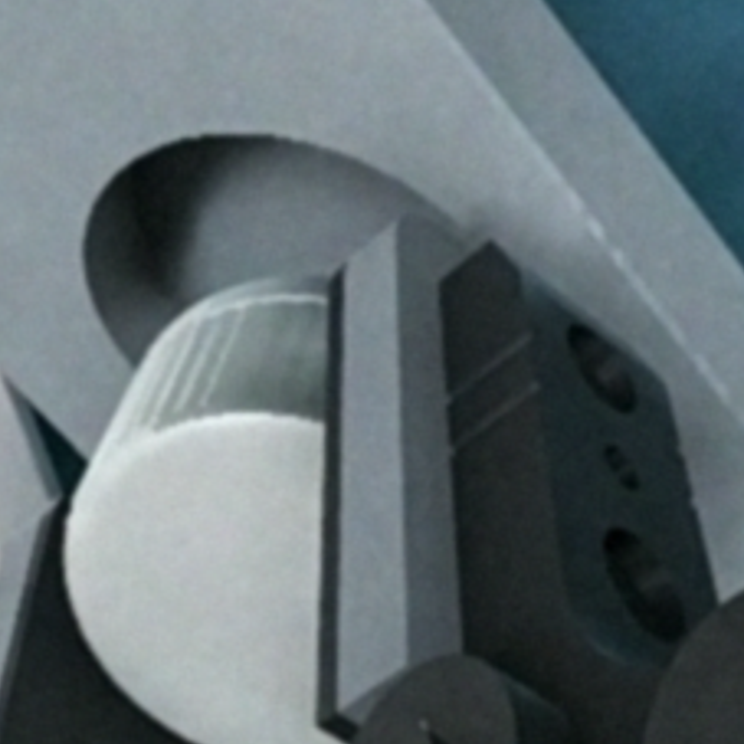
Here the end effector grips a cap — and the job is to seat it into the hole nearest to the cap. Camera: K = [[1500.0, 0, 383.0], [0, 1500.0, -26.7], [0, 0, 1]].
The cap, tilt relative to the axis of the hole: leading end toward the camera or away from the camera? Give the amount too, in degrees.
away, 15°
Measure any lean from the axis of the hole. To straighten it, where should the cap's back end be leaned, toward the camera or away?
It should be leaned away from the camera.
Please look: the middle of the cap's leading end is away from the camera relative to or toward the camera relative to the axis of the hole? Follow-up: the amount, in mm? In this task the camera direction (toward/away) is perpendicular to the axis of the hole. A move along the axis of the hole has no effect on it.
away, 2.7 mm
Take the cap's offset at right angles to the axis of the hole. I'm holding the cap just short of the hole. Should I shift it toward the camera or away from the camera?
I should shift it toward the camera.
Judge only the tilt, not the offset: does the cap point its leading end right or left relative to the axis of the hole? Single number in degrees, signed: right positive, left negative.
-2
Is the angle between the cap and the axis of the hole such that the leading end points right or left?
left
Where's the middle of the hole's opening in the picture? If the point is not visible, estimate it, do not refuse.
(297, 318)
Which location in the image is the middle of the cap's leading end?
(328, 455)
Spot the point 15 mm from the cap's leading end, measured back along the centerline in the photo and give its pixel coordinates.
(285, 593)
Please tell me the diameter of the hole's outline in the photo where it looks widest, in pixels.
469 px
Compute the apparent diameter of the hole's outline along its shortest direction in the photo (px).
310 px
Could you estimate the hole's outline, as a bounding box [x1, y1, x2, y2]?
[83, 132, 526, 478]
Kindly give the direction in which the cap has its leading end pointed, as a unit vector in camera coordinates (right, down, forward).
[0.17, -0.34, 0.93]
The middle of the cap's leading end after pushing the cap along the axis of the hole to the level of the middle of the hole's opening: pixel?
(361, 371)
